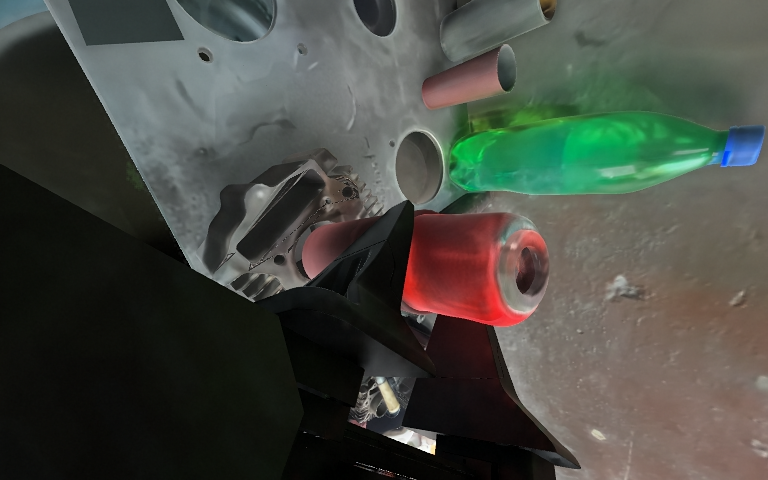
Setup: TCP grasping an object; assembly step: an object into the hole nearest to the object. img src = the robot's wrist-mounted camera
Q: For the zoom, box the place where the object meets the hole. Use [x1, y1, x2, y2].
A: [220, 90, 610, 480]
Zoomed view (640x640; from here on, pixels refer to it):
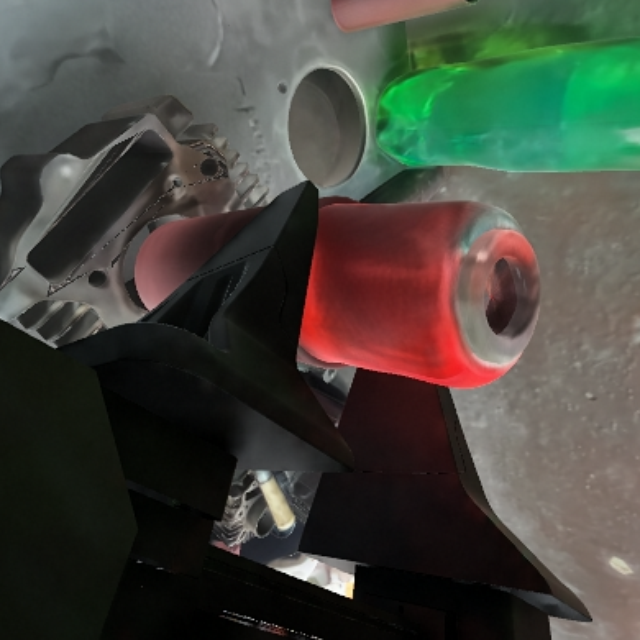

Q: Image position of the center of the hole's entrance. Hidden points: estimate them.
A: (174, 267)

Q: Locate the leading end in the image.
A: (185, 271)

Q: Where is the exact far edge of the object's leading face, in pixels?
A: (228, 285)

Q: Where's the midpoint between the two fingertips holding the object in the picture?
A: (348, 245)

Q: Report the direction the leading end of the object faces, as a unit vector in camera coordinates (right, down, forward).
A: [-0.59, 0.02, 0.80]

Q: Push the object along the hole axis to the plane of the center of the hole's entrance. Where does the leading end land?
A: (175, 268)

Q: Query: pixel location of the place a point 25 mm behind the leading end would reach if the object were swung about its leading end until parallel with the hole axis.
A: (217, 282)

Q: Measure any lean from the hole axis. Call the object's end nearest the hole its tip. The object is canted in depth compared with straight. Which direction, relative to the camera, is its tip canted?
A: Away from the camera

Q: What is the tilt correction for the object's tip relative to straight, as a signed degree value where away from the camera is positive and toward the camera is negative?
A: -8°

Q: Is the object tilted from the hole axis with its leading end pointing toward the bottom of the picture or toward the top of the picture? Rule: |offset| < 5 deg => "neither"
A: down

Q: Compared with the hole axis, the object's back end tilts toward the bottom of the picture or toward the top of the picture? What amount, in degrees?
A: 7 deg up

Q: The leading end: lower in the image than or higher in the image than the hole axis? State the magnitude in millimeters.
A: 0.0 mm

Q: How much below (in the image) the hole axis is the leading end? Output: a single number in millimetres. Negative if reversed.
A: 0.0
